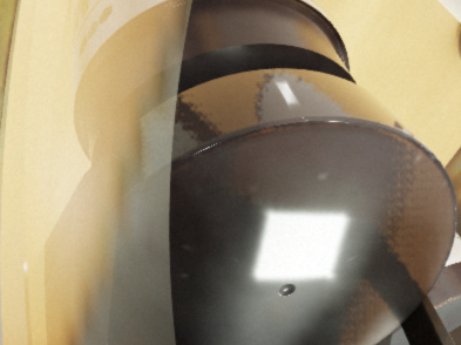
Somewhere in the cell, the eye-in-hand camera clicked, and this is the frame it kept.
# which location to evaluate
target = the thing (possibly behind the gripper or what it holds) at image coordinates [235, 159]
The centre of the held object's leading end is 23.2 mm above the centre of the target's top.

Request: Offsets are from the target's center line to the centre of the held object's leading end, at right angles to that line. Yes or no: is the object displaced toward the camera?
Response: No
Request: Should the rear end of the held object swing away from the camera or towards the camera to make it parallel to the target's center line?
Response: away
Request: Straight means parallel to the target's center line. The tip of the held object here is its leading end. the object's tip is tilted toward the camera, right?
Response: no
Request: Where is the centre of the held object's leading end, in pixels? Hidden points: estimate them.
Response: (259, 224)
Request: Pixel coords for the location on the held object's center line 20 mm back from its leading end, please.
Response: (281, 276)
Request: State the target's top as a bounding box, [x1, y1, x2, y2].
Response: [91, 43, 363, 239]
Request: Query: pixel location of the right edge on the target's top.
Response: (366, 110)
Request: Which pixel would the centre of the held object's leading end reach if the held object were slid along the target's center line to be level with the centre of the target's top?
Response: (236, 161)
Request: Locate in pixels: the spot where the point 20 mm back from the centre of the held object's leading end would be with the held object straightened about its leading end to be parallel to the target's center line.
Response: (284, 287)
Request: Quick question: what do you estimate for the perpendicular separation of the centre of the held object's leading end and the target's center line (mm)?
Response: 1.2 mm
